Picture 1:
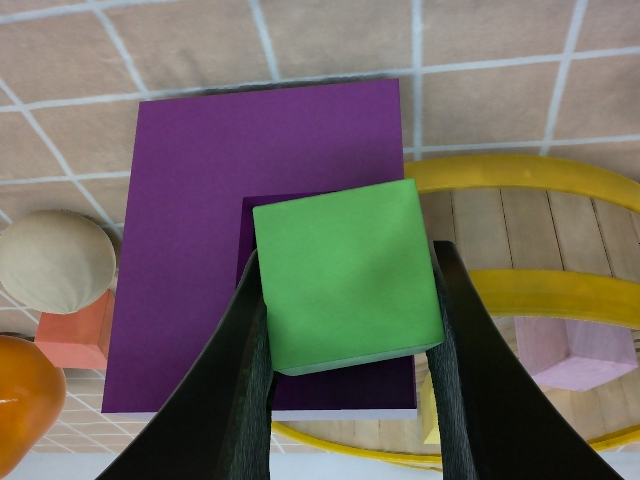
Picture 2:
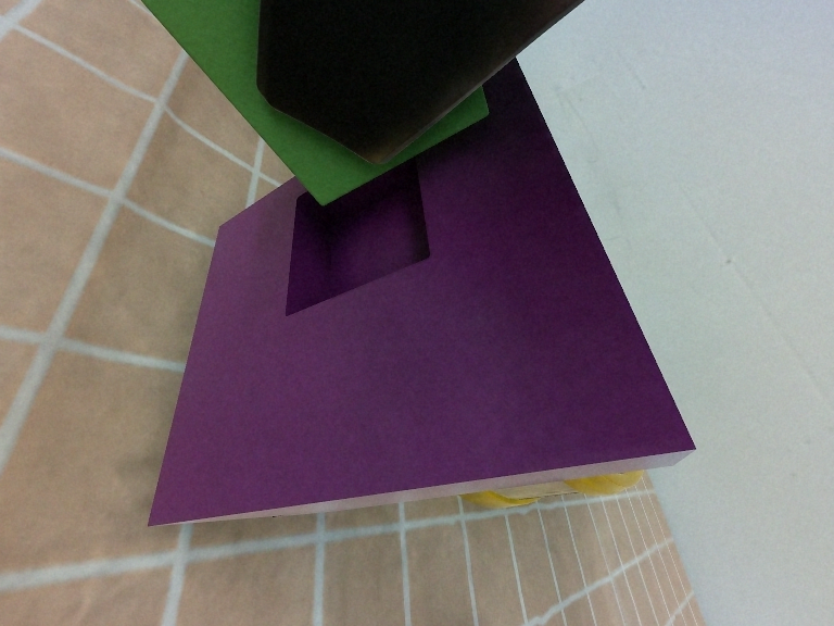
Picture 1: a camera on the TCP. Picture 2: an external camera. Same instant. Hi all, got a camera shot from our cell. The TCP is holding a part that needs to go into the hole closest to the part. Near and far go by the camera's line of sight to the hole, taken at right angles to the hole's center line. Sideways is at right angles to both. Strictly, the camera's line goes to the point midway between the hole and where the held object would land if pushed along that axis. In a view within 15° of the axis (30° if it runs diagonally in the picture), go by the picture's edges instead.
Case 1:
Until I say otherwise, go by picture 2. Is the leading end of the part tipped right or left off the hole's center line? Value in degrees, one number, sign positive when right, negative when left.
-8

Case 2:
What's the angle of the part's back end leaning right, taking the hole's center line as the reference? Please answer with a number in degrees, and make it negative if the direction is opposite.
8

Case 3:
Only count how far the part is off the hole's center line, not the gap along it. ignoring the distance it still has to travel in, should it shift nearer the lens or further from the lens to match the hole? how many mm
nearer the lens, 6.0 mm

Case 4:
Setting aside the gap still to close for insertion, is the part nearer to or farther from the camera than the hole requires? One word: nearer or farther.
farther

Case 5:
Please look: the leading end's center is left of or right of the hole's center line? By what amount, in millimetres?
19.6 mm right

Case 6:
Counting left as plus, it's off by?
-19.6 mm

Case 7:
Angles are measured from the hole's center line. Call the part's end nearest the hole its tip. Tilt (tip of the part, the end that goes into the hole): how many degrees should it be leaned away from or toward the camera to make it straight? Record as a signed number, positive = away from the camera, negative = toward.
2°

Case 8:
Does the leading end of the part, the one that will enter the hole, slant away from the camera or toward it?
toward

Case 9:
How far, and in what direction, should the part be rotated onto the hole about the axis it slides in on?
9 degrees clockwise
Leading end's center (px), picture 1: (349, 297)
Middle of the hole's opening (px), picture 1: (301, 251)
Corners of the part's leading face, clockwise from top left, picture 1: (272, 246), (404, 222), (432, 351), (292, 376)
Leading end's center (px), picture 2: (387, 122)
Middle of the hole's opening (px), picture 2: (349, 221)
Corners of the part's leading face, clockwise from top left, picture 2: (317, 126), (440, 48), (490, 116), (322, 211)
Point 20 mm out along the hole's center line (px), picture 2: (274, 153)
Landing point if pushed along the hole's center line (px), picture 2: (403, 145)
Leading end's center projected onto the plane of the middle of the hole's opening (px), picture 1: (352, 303)
